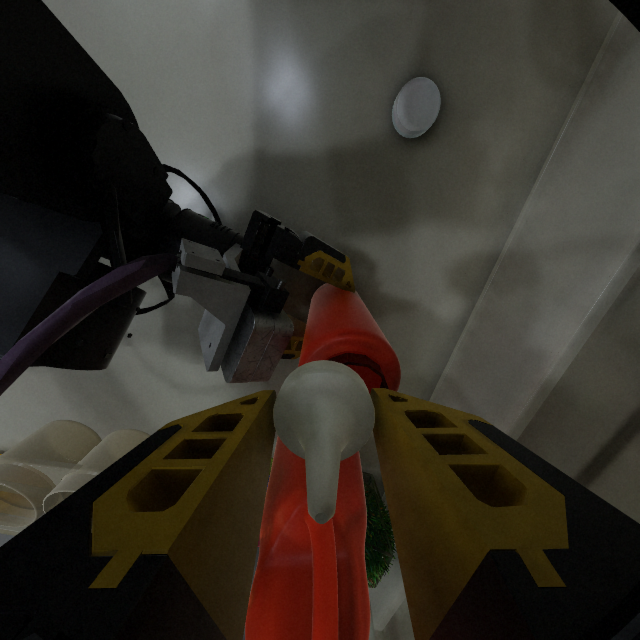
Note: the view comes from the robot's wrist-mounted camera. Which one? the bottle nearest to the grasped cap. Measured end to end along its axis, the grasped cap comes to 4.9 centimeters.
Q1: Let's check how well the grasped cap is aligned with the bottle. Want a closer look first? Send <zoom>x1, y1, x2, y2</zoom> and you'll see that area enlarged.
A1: <zoom>160, 310, 490, 640</zoom>
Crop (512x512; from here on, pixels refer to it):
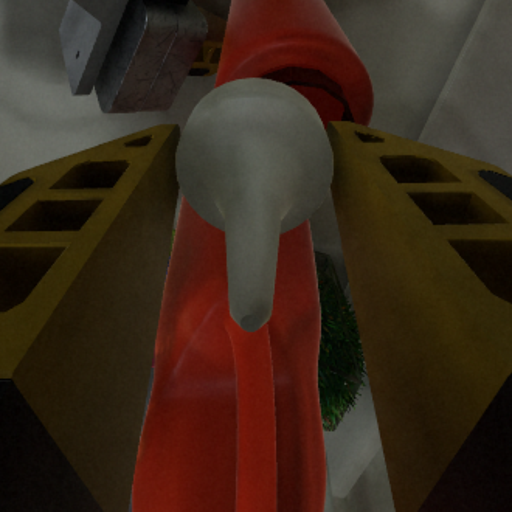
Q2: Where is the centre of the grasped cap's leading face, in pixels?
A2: (254, 144)
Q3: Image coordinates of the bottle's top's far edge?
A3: (300, 176)
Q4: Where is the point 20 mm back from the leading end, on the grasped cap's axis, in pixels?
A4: (253, 189)
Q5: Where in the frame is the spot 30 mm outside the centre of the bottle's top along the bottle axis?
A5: (314, 221)
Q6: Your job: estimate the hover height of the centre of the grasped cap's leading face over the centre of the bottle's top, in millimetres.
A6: 5.3
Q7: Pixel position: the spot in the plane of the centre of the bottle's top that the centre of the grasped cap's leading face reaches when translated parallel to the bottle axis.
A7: (254, 131)
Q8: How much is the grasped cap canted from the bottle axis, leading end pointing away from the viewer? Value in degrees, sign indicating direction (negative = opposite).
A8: 11
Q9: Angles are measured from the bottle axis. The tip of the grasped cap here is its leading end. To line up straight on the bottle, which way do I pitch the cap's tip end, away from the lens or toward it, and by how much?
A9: Toward the lens, 11°
